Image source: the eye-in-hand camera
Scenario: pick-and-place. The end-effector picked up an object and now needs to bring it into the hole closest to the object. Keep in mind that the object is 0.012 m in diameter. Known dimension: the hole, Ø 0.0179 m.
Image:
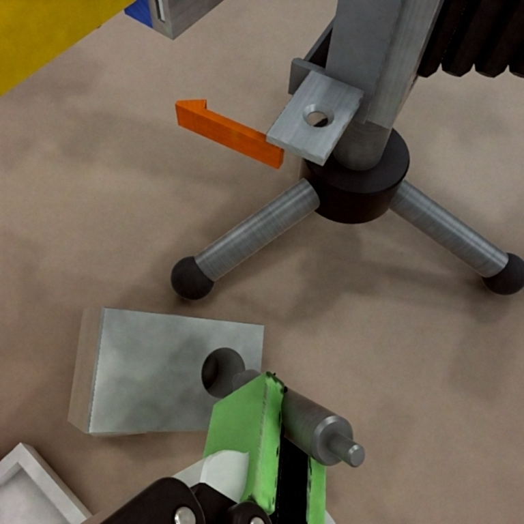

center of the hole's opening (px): (223, 372)
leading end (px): (238, 379)
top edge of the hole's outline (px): (228, 347)
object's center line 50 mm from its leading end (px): (313, 428)
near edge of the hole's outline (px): (201, 369)
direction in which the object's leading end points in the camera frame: [-0.42, -0.03, 0.90]
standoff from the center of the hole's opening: 0.68 cm
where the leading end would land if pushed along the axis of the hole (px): (228, 378)
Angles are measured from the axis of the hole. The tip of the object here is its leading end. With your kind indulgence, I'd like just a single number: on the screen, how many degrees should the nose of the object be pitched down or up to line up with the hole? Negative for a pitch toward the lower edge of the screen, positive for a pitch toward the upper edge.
-9.9°
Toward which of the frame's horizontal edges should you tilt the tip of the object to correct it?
Toward the bottom edge
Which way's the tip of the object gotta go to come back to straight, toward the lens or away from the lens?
Toward
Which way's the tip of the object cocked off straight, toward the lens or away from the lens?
Away
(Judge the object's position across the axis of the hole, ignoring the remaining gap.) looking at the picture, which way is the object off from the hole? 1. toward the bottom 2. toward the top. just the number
1
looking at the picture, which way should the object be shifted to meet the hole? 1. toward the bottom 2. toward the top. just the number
2
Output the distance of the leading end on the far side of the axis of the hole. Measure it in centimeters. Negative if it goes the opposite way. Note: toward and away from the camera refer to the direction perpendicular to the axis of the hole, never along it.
0.23
